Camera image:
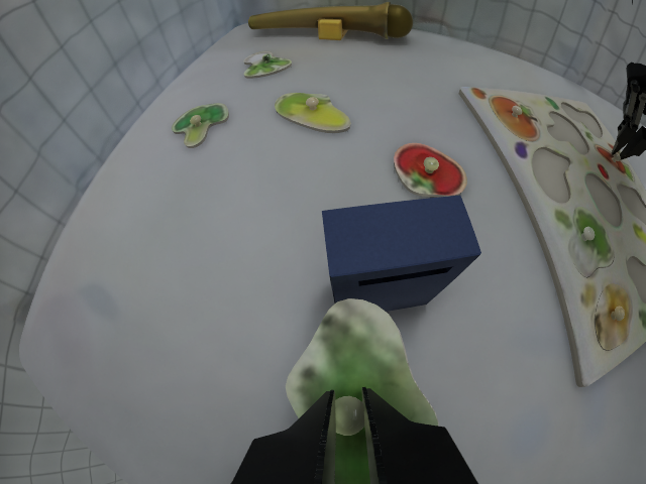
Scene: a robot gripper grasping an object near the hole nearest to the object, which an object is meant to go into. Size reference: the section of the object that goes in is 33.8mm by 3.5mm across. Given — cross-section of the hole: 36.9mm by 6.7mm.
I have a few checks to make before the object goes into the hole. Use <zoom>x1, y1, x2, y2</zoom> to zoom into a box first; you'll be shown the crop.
<zoom>140, 144, 480, 484</zoom>
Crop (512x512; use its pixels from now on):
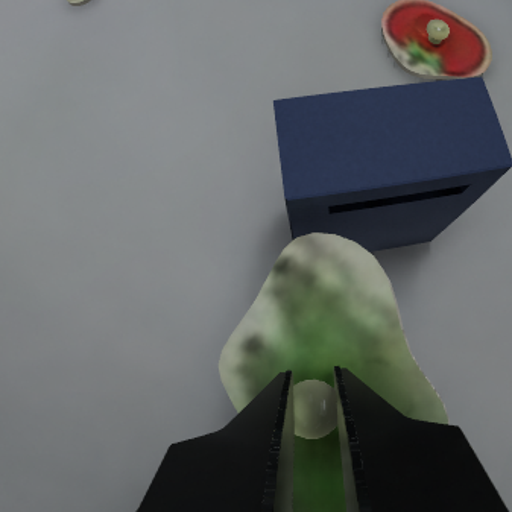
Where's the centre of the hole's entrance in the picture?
(400, 199)
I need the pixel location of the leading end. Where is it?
(308, 237)
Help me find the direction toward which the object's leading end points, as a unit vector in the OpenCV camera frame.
[-0.09, -0.78, 0.62]
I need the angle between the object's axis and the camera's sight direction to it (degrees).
65 deg
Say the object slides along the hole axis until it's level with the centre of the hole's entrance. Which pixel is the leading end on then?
(304, 211)
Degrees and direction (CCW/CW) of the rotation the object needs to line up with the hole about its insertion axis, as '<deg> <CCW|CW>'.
24 CW
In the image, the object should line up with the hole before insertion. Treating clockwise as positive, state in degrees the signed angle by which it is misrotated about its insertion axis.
-24°
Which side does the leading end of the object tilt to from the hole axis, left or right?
Left
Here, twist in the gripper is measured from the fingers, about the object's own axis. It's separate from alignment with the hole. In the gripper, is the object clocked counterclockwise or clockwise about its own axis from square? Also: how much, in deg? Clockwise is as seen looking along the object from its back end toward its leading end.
Counterclockwise, 25 deg
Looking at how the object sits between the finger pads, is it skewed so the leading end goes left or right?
Left
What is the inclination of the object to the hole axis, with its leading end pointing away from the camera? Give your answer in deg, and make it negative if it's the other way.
12
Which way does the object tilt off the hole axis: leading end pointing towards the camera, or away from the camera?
Away
